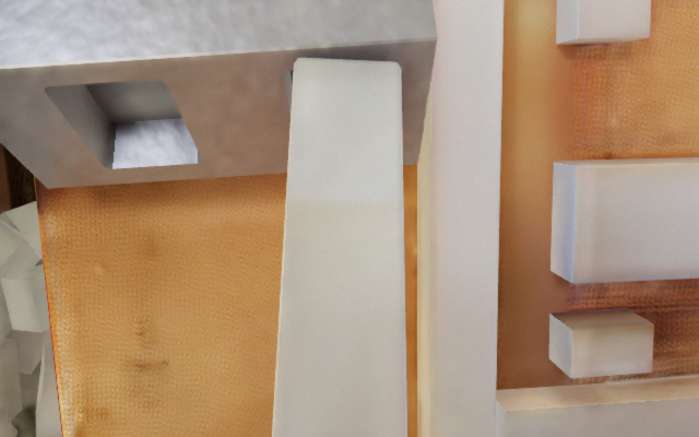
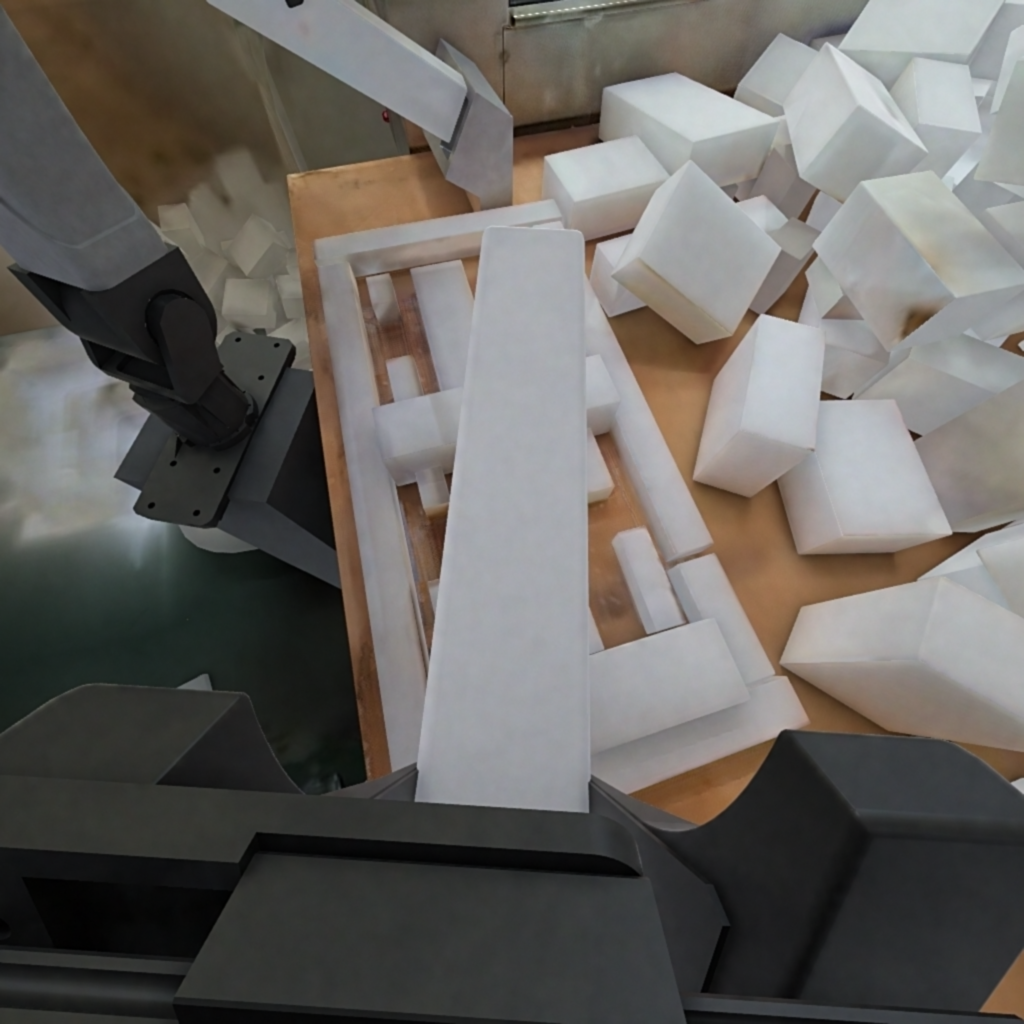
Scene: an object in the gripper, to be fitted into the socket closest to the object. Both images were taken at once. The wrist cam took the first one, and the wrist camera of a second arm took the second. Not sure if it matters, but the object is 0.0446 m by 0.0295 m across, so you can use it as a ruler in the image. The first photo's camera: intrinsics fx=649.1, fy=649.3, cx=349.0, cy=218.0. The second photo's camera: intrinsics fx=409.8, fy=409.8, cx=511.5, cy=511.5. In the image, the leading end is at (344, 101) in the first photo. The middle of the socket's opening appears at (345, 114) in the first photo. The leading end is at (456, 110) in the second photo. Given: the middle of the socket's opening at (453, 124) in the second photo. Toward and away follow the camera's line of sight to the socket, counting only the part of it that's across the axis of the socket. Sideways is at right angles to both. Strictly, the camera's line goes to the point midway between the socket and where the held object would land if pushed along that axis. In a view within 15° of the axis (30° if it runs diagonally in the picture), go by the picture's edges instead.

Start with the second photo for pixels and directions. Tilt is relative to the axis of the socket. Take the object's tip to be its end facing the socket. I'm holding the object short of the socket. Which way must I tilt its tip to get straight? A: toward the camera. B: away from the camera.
B
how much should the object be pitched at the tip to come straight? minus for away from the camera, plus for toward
-5°
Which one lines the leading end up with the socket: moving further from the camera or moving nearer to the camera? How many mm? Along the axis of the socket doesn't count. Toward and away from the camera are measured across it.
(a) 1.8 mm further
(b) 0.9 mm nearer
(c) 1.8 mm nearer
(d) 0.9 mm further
a
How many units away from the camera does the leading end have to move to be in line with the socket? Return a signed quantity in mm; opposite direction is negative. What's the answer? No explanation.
1.8
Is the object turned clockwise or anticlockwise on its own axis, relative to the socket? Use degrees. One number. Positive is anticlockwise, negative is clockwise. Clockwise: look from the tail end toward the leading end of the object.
-5
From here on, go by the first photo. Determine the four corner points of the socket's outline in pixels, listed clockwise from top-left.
(281, 71), (404, 62), (396, 150), (298, 156)
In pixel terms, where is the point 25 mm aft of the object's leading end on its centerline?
(342, 175)
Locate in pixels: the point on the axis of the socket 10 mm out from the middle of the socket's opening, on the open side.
(347, 142)
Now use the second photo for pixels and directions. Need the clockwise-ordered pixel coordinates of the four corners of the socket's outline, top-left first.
(459, 85), (469, 101), (447, 161), (439, 145)
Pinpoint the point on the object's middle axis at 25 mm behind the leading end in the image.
(431, 95)
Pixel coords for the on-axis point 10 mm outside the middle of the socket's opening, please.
(444, 118)
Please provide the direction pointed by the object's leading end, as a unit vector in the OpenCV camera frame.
[0.84, 0.06, 0.54]
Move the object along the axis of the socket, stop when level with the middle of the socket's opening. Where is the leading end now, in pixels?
(457, 111)
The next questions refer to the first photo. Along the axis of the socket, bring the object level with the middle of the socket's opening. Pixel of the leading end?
(344, 96)
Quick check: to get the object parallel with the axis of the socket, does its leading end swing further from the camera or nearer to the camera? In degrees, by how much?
1 degree further
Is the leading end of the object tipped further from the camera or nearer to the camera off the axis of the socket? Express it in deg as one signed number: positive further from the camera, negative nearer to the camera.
-1
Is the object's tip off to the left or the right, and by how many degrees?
The right, 4°
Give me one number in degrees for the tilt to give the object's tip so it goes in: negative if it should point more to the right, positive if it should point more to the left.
+4°
